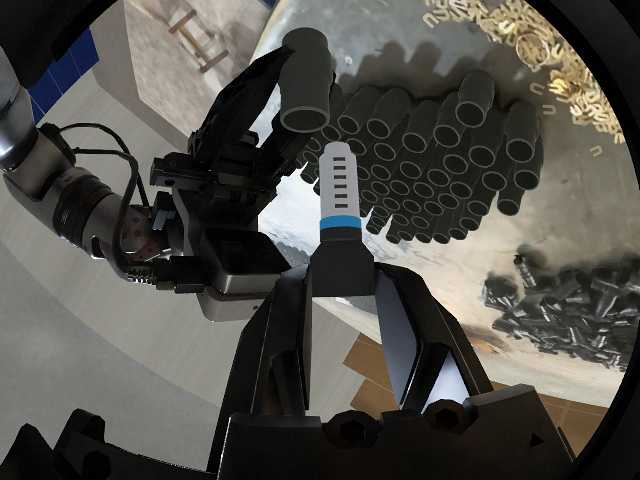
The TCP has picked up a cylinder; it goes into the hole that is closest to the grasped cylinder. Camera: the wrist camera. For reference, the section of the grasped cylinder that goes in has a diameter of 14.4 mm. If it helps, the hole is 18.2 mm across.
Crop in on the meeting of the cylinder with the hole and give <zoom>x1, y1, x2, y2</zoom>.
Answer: <zoom>230, 80, 460, 310</zoom>
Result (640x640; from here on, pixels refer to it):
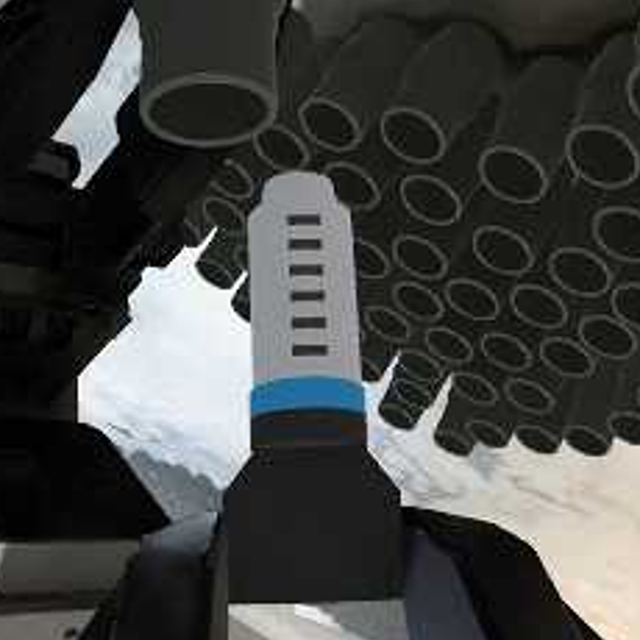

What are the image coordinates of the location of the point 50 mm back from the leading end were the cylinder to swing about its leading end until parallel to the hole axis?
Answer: [314, 540]

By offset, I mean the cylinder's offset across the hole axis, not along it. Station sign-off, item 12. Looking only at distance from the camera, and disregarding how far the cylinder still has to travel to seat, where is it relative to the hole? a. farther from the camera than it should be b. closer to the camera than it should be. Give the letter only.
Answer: b

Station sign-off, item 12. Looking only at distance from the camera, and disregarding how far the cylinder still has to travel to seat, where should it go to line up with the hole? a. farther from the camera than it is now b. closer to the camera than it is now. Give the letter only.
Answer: a

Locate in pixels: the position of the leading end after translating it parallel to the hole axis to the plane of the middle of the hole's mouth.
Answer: [293, 108]

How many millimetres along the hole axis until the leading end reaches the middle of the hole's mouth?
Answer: 13.8 mm

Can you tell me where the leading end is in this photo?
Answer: [298, 187]

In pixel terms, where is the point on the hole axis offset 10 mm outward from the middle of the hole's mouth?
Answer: [209, 172]

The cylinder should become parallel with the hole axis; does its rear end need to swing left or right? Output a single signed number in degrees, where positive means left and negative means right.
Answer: 0

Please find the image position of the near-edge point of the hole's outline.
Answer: [204, 82]

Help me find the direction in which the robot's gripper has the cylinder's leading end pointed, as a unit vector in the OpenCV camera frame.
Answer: [-0.02, -0.99, 0.16]

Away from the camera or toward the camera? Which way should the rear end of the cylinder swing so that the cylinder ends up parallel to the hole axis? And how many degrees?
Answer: away, 1°
